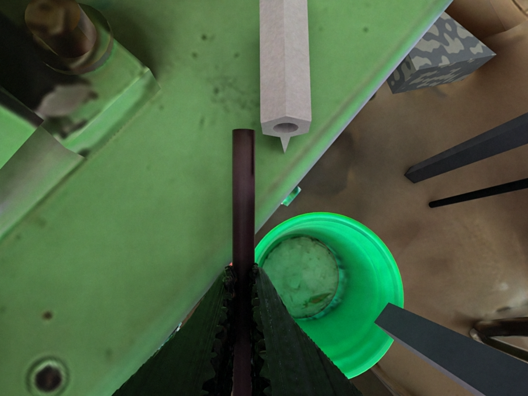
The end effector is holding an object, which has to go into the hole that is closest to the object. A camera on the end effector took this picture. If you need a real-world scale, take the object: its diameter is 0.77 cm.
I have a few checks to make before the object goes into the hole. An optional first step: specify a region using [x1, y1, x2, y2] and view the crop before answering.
[140, 60, 330, 250]
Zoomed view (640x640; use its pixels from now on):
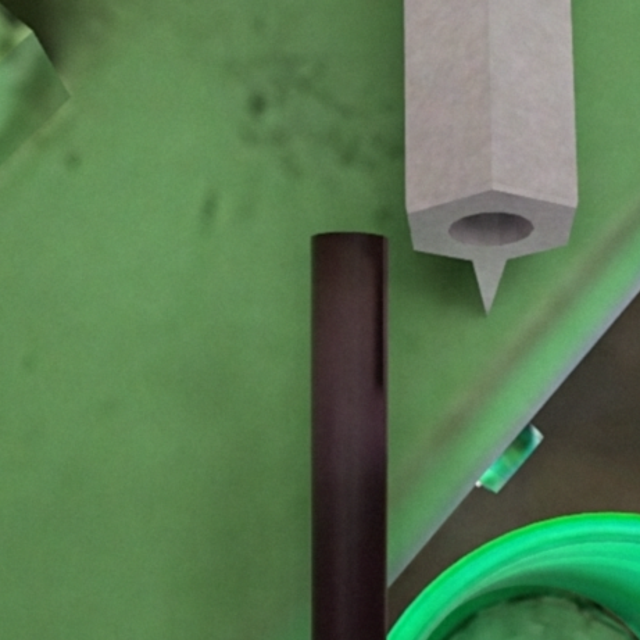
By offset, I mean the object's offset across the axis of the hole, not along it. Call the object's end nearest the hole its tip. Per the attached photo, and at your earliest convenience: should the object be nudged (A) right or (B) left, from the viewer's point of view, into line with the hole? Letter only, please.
A
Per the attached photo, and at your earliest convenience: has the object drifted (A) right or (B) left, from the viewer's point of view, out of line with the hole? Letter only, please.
B
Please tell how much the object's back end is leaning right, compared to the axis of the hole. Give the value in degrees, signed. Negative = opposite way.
-1
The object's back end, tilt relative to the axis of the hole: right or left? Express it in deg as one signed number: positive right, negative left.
-1
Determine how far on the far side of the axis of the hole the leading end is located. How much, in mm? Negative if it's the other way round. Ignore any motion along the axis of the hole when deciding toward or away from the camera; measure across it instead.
-3
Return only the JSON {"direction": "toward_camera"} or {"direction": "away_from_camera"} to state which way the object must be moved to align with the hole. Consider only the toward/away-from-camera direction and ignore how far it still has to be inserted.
{"direction": "away_from_camera"}
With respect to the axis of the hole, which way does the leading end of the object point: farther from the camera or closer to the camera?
closer
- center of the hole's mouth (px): (490, 230)
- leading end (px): (349, 238)
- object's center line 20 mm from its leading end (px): (348, 445)
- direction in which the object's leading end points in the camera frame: [0.01, -1.00, -0.06]
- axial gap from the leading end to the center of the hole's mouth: 2 mm
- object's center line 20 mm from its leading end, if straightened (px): (348, 442)
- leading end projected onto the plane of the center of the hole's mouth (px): (349, 219)
